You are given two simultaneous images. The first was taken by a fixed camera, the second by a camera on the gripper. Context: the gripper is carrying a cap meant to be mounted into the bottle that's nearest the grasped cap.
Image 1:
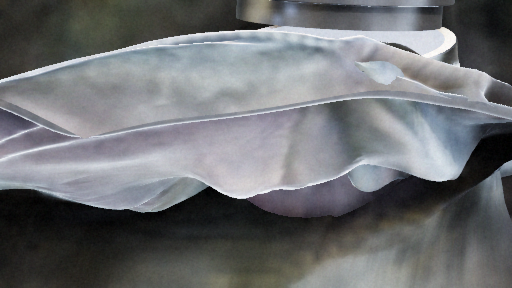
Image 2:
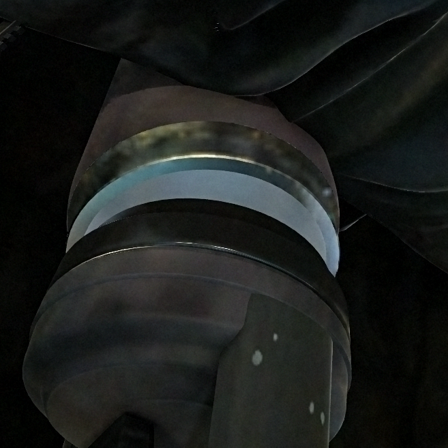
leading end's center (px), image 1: (338, 21)
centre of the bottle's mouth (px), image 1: (341, 42)
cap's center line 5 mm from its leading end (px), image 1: (339, 7)
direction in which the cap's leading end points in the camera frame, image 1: [-0.04, 0.99, 0.16]
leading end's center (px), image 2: (207, 289)
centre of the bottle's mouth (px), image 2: (206, 269)
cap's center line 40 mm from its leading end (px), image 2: (178, 439)
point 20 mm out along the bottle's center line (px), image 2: (205, 325)
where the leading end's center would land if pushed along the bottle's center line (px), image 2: (207, 271)
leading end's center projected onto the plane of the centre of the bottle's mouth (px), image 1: (339, 42)

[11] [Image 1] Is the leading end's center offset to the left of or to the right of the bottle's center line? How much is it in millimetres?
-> left, 0.6 mm

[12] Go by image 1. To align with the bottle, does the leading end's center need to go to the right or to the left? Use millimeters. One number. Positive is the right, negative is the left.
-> 0.6

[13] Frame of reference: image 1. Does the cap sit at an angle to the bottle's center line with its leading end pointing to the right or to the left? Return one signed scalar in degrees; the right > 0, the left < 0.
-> -6

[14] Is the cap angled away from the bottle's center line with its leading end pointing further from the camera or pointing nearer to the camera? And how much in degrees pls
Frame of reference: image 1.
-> nearer, 8°

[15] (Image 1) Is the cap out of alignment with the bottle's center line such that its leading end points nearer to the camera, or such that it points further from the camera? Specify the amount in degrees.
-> nearer, 8°

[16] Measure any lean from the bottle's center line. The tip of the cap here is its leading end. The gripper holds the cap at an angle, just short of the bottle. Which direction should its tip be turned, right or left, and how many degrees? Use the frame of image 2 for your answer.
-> Left, 8 degrees

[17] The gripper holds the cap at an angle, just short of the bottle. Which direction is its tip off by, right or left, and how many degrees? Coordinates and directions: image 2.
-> Right, 8 degrees

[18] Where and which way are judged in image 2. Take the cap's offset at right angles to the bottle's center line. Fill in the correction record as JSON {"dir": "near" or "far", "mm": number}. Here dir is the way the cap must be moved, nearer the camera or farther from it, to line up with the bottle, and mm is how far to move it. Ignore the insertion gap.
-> {"dir": "near", "mm": 0.8}

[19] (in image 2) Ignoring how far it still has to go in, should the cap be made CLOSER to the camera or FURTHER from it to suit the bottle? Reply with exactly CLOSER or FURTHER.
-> CLOSER
